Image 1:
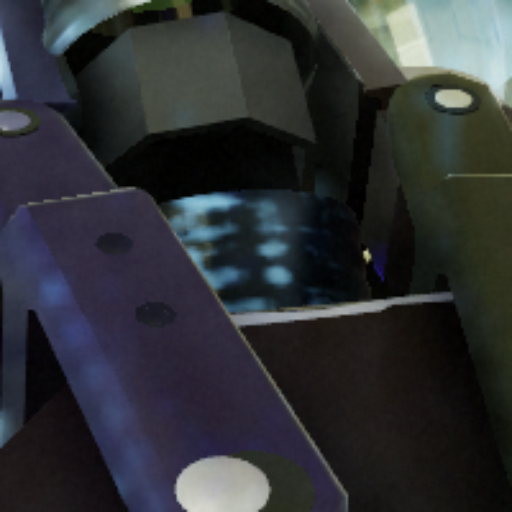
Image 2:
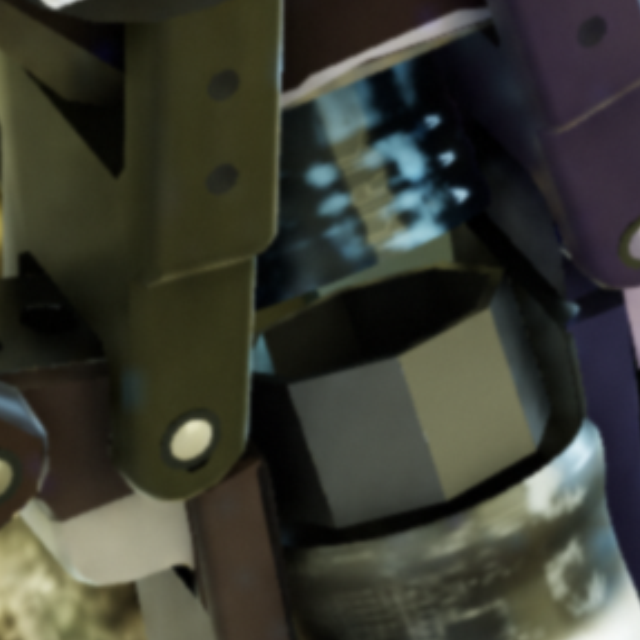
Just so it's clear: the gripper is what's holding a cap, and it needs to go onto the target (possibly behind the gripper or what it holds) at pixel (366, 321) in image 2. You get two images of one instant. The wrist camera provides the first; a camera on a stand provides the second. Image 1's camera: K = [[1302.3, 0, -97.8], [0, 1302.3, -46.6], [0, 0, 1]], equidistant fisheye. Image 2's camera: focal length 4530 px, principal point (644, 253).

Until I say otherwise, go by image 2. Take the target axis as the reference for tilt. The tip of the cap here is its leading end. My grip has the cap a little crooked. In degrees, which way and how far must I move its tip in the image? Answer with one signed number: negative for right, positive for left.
3°
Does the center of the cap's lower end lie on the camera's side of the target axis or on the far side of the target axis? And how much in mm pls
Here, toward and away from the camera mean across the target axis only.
2.9 mm to the far side
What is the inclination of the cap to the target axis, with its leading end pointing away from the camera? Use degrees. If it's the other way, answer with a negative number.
-10
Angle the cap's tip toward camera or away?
away
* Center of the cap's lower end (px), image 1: (212, 246)
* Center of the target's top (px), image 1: (203, 189)
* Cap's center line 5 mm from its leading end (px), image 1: (218, 290)
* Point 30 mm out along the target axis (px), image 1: (247, 445)
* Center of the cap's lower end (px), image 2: (327, 265)
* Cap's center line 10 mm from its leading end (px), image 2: (286, 162)
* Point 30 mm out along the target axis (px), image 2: (260, 12)
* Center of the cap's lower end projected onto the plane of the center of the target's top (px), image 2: (345, 319)
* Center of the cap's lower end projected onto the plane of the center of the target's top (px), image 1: (205, 205)
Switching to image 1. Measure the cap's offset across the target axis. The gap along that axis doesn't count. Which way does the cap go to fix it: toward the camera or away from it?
Toward the camera, 3.4 mm.
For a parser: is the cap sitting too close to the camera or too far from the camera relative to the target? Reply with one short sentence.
It is too far from the camera.
